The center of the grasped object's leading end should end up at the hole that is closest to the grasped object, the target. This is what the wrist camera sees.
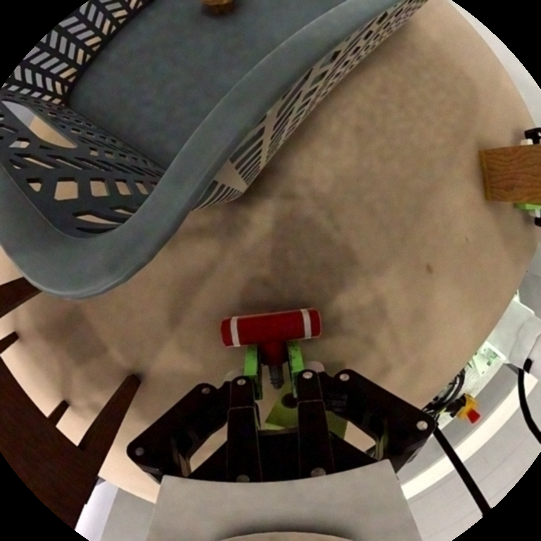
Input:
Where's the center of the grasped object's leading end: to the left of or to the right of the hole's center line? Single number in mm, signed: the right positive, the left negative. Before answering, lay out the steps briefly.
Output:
Leading end at [278, 387], hole at [292, 400]
Gap along the axis ≈ 12.5 mm
Pushed straight in, it lands at [279, 398]
Its miss has a component of 12.4 px to the left
Scale that way ≈ 1.34 px/mm
Offset = 12.4 / 1.34 = 9.3 mm
Answer: -9.3

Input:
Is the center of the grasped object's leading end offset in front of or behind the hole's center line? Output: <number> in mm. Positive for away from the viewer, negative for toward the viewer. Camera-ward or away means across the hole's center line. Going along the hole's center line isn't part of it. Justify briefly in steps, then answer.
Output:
Leading end at [278, 387], hole at [292, 400]
Gap along the axis ≈ 12.5 mm
Pushed straight in, it lands at [279, 398]
Its miss has a component of 2.9 px away from the viewer
Scale that way ≈ 0.95 px/mm
Offset = 2.9 / 0.95 = 3.1 mm
Answer: 3.1

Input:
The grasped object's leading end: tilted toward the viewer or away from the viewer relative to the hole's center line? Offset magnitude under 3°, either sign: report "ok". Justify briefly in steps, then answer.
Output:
If it were straight, the grasped object would be seen about 44° from end-on
It's seen about 58° from end-on
Its back end leans 58 - 44 = 14° away from the viewer, so its leading end points toward the viewer
Answer: Toward
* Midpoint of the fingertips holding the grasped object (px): [273, 351]
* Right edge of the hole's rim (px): [301, 399]
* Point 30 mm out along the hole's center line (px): [289, 371]
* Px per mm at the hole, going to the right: 1.3
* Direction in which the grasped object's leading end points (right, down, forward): [0.11, 0.99, 0.04]
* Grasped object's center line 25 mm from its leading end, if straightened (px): [274, 362]
